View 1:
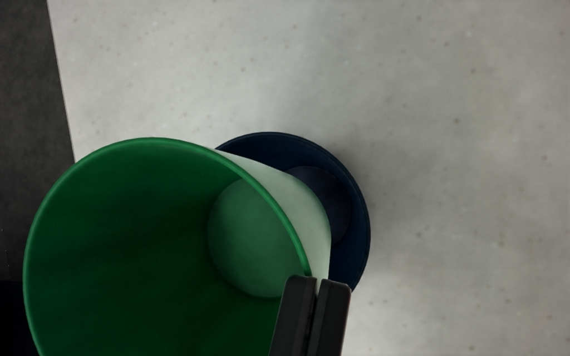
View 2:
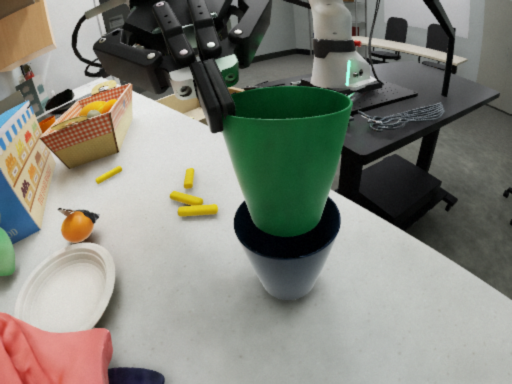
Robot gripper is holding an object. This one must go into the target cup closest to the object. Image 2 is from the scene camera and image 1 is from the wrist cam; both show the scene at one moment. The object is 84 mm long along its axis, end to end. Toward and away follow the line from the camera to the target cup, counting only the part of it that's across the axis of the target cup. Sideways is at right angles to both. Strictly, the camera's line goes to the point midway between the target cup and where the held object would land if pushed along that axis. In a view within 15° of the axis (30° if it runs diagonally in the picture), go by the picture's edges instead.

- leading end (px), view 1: (266, 235)
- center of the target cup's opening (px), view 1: (267, 232)
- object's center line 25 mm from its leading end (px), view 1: (243, 250)
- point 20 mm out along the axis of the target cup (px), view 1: (253, 240)
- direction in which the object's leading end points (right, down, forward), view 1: [0.28, -0.10, 0.95]
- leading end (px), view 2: (286, 212)
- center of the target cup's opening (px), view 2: (287, 216)
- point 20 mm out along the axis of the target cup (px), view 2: (286, 195)
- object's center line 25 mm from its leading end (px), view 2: (285, 183)
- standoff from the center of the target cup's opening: 3 mm
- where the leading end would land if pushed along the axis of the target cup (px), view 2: (286, 215)
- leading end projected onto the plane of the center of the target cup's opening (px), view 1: (268, 234)

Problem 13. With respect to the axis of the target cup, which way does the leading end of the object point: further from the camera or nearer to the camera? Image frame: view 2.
nearer

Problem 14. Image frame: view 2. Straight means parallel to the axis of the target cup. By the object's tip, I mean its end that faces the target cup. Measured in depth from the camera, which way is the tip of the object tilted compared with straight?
Toward the camera

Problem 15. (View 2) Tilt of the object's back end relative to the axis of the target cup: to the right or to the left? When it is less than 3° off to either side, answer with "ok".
ok

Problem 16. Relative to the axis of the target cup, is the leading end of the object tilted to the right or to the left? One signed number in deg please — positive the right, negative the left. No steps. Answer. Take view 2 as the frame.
-1.0

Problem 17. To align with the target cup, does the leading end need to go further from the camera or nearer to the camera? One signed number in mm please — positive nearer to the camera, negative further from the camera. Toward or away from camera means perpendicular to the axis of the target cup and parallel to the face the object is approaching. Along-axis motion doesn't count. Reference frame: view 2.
0

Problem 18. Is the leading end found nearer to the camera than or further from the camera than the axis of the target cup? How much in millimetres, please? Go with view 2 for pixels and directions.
0 mm
